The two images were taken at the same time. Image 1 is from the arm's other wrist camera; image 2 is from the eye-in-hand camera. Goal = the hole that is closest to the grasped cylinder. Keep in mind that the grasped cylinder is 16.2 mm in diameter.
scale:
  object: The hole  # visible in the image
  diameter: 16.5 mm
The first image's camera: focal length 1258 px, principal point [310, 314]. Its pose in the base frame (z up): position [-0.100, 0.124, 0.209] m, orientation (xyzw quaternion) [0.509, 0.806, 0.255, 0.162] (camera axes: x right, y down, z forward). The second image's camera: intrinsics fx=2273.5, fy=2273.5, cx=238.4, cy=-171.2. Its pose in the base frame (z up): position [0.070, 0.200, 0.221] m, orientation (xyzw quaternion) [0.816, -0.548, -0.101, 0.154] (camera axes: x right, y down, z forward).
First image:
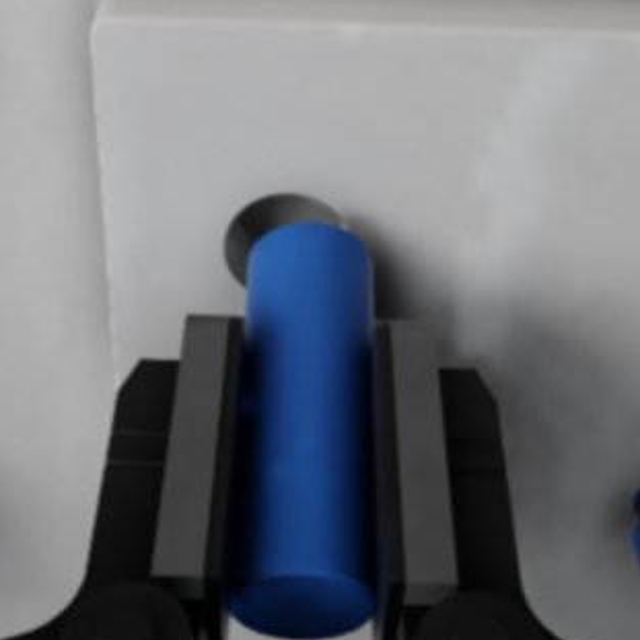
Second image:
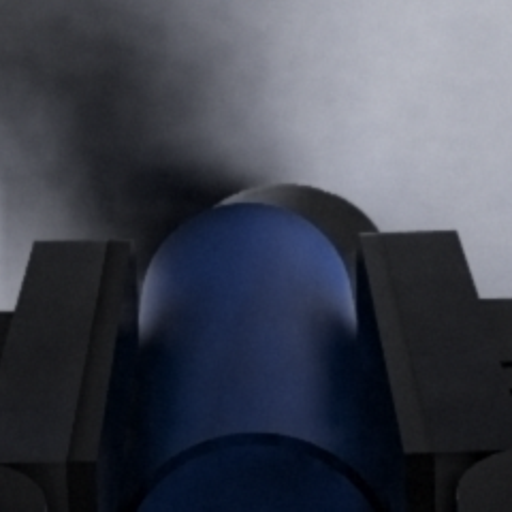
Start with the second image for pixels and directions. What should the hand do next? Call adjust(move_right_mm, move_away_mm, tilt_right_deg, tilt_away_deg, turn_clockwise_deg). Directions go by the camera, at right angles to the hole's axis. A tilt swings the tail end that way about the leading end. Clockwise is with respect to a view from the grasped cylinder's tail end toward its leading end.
adjust(3.0, -0.1, -1, 15, 0)
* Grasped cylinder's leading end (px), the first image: [310, 262]
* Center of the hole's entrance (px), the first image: [288, 250]
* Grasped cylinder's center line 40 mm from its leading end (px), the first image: [303, 533]
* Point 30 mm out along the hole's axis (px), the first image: [284, 392]
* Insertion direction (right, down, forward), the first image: [0.00, -0.58, 0.82]
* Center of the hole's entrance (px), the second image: [284, 279]
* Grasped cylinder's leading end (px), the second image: [246, 303]
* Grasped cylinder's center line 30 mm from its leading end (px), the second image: [251, 448]
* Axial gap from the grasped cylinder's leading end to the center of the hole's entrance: 3.0 mm
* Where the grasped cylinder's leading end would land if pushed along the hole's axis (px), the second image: [246, 281]
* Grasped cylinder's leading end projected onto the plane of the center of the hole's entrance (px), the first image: [310, 250]
